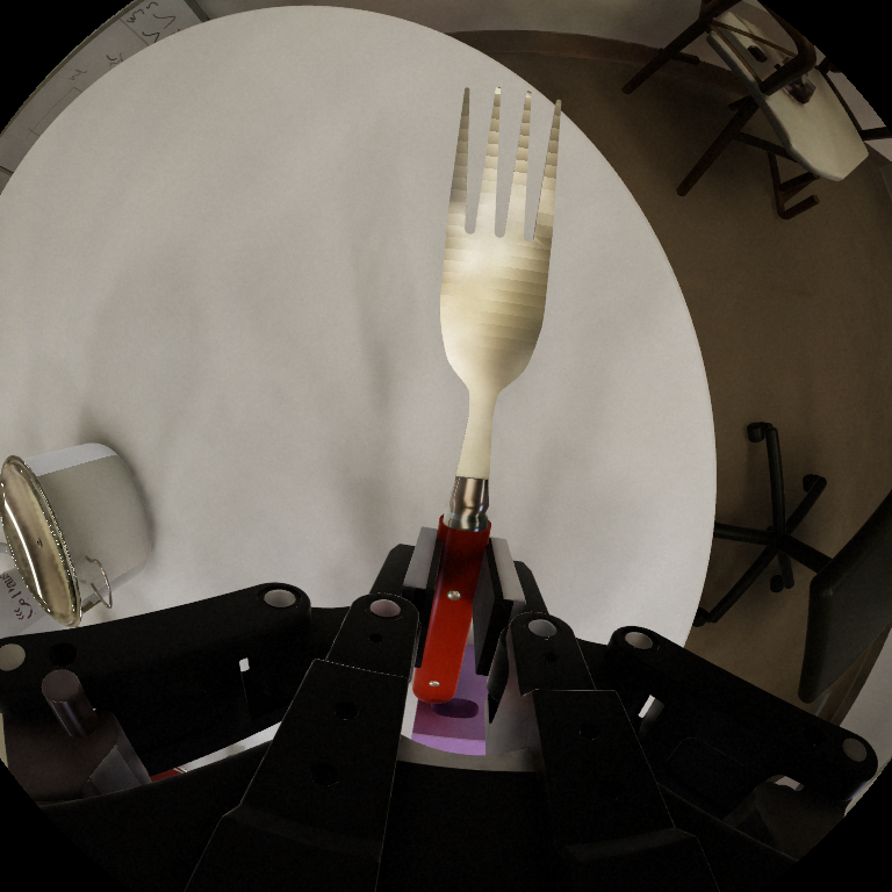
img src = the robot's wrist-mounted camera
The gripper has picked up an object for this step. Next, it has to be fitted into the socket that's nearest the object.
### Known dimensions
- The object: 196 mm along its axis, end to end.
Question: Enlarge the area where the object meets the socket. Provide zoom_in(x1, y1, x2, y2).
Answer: zoom_in(330, 570, 520, 760)
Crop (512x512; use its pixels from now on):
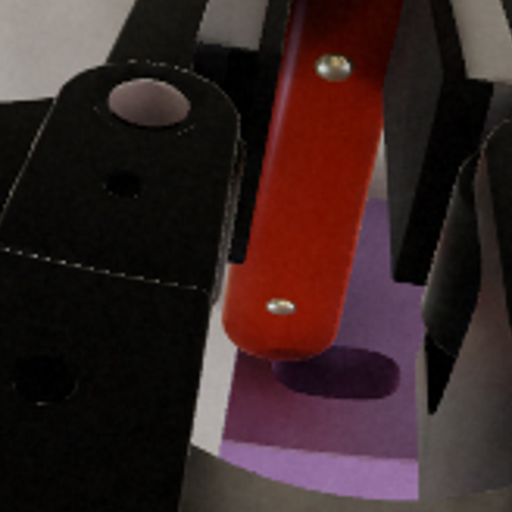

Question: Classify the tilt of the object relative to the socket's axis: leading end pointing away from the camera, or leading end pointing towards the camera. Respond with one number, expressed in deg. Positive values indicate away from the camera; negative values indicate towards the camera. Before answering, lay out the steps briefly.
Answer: Leading end at (275, 348)
50 mm back along its center line: (308, 144)
If it were straight, that would be at (316, 97)
The difference has a component of 42.0 px towards the camera
At about 4.56 px/mm, that's 42.0 / 4.56 = 9.2 mm
Its rear end leans asin(9.2 / 50) = 11° that way, so its leading end points away from the camera
Answer: 11
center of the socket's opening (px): (337, 371)
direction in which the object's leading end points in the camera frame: [-0.10, 0.93, 0.35]

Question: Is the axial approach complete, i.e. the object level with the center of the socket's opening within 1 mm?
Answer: yes
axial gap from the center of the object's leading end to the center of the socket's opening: 0.5 mm
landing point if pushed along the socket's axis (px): (274, 351)
